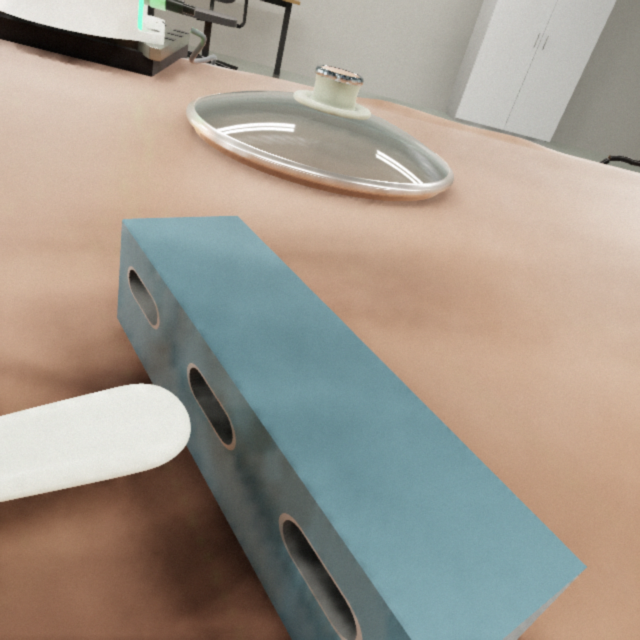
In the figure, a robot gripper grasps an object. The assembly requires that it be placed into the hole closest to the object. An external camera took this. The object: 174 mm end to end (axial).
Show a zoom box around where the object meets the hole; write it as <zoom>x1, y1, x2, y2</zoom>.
<zoom>0, 220, 340, 560</zoom>
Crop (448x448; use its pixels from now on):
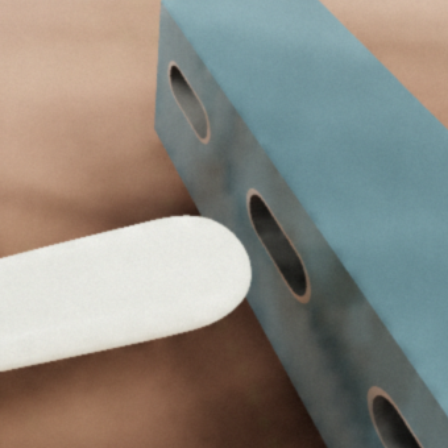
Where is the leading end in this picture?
(246, 254)
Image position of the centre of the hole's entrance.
(276, 243)
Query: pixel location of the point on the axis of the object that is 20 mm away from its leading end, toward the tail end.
(128, 281)
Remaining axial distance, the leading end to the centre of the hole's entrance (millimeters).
8.0 mm
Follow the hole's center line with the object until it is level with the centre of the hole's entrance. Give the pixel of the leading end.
(286, 243)
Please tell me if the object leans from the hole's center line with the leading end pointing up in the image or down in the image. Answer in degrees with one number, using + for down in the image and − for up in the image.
1.6
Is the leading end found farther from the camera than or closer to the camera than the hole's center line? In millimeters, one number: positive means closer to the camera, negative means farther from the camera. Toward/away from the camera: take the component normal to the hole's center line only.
4.8
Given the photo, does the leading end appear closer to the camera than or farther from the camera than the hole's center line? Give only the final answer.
Closer
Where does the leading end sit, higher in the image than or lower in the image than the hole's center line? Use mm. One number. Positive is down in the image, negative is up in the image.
0.6
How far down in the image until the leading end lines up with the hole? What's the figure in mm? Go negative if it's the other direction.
-0.6
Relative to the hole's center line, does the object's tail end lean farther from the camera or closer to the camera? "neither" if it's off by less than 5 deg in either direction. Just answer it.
neither
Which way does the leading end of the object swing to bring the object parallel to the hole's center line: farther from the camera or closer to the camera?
Farther
